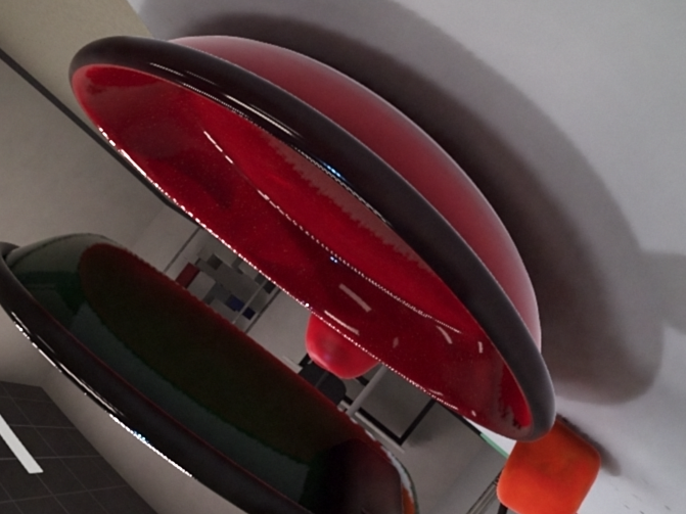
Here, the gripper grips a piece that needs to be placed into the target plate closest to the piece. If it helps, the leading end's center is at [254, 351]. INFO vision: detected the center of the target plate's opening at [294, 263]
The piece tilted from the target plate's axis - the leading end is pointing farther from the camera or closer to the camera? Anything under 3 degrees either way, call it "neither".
Farther
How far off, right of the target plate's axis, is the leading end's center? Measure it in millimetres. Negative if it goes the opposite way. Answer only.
10.4
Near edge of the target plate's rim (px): [339, 187]
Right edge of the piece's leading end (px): [396, 461]
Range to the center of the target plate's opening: 20.7 cm
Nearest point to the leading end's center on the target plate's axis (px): [235, 336]
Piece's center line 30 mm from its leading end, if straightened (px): [213, 406]
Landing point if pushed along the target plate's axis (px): [313, 277]
